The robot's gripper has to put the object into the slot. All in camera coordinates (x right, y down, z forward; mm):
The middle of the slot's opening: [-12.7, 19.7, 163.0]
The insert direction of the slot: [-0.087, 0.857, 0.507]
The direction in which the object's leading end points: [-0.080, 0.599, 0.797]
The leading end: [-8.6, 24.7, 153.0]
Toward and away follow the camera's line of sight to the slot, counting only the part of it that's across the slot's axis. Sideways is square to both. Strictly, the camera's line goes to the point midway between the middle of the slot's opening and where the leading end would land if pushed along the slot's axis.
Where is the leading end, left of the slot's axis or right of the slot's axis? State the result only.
Right

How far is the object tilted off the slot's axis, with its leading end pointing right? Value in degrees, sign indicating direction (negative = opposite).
0

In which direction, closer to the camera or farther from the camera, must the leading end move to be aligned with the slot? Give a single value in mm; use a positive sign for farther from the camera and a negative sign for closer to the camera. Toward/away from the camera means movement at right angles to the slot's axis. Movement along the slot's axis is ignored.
11

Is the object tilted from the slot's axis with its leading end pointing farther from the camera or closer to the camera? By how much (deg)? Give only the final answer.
Farther, 22 deg
